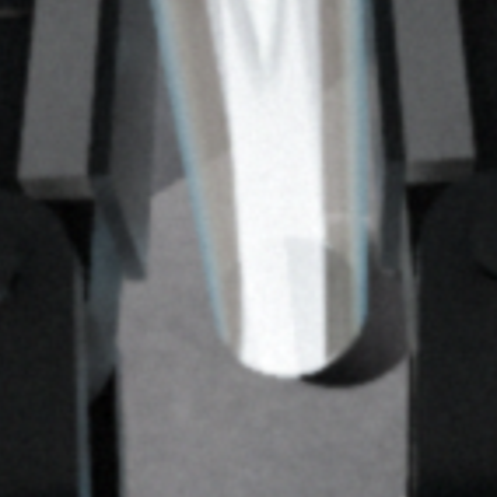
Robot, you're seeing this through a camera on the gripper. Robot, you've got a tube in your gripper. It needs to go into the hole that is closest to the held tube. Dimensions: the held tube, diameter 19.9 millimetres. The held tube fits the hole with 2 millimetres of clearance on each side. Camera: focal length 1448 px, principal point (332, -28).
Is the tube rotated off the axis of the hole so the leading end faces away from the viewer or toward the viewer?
Toward
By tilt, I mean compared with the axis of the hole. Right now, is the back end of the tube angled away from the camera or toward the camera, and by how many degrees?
Away from the camera, 7 degrees
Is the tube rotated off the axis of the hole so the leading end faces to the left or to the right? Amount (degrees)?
Left, 4 degrees
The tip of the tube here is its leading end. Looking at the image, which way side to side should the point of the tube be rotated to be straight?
Right
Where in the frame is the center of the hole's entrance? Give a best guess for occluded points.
(338, 298)
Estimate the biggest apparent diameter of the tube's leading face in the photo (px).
154 px
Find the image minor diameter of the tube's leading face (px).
141 px
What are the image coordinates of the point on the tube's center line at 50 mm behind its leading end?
(268, 91)
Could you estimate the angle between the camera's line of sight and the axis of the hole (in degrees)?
17 degrees
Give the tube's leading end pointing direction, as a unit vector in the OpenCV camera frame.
[0.02, 0.61, 0.79]
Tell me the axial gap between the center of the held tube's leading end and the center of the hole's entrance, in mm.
7.8 mm
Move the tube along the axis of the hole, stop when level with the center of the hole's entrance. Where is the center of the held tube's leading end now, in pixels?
(295, 320)
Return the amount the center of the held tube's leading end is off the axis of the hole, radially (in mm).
6.5 mm
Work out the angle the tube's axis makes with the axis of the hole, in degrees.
8 degrees
